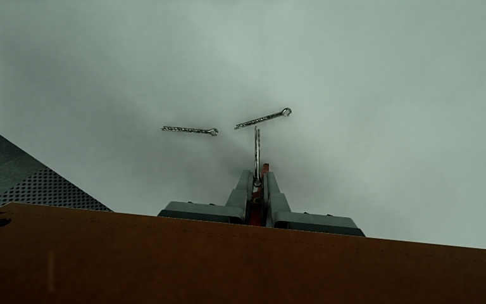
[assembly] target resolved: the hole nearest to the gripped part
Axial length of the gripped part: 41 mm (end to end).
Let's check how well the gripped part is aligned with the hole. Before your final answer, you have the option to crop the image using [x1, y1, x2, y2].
[210, 120, 310, 220]
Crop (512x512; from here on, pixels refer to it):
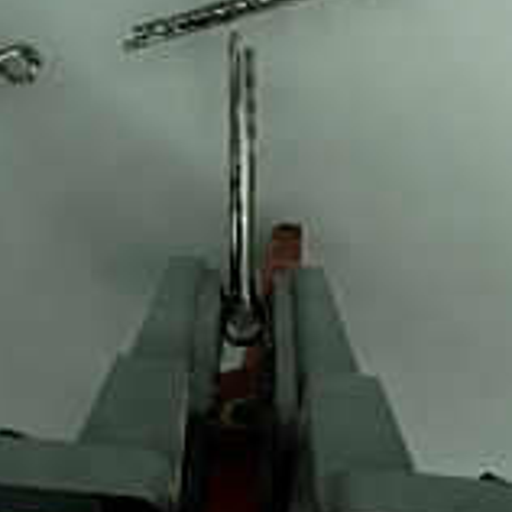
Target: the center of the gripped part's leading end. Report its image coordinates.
(242, 345)
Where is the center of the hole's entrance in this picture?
(265, 409)
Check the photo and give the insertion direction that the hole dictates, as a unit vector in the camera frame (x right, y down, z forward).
[0.18, 0.95, 0.26]
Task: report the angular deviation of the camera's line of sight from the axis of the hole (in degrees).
62 degrees
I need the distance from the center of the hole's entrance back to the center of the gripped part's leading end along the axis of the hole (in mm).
8 mm
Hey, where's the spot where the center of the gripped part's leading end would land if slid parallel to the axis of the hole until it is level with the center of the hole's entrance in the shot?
(253, 403)
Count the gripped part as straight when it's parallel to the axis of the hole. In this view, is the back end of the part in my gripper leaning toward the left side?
No
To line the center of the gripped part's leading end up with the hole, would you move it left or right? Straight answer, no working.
right
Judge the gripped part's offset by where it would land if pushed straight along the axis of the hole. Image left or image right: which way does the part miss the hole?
Image left
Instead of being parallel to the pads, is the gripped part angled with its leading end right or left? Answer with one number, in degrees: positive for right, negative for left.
5
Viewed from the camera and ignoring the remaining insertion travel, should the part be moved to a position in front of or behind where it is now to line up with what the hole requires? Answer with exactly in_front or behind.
in_front
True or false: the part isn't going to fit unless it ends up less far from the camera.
True
